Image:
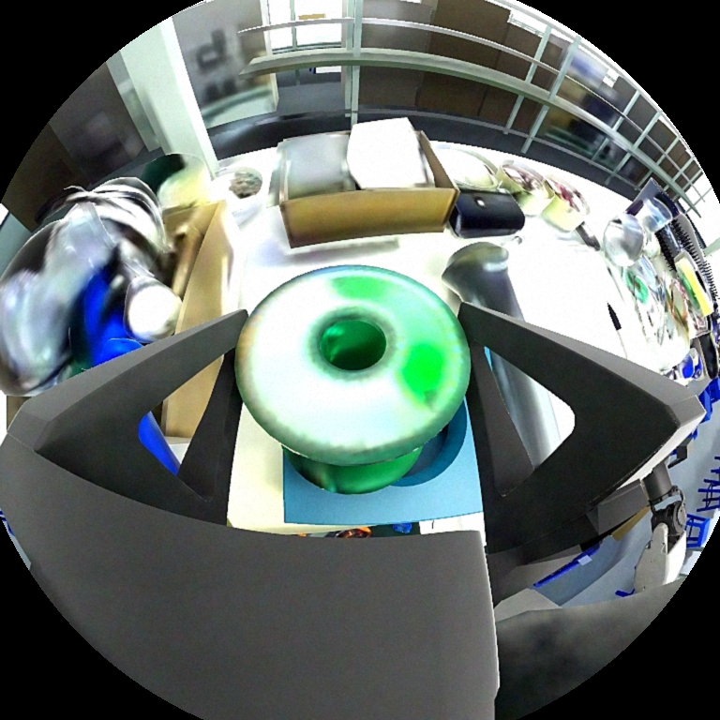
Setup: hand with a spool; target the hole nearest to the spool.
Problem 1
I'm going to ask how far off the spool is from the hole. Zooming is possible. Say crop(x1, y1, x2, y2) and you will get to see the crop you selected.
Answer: crop(190, 270, 530, 610)
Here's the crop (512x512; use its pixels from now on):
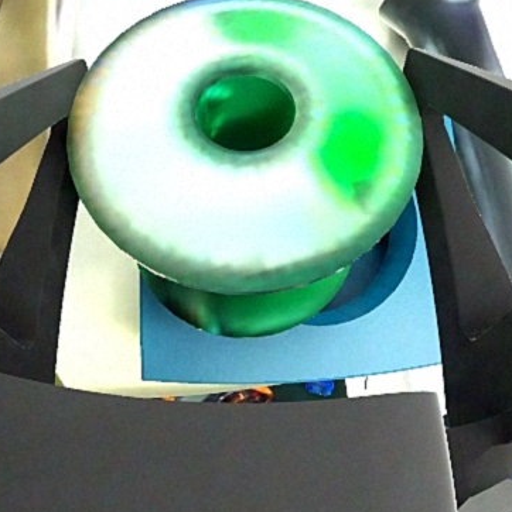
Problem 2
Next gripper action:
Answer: Swing the spool's rear end 16 deg down in the image, pivoting on its leading end. Shift the spool 32 mm right and 1 mm up in the image. Then push it straight in.
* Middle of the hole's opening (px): (324, 225)
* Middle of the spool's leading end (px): (244, 226)
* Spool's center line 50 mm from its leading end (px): (244, 158)
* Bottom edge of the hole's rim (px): (325, 326)
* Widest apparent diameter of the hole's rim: 198 px
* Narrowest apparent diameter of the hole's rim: 195 px
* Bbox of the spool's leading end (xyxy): [133, 132, 354, 338]
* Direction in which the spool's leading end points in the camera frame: [-0.03, 0.54, 0.84]
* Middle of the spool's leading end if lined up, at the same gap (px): (331, 223)
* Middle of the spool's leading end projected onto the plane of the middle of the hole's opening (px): (243, 228)
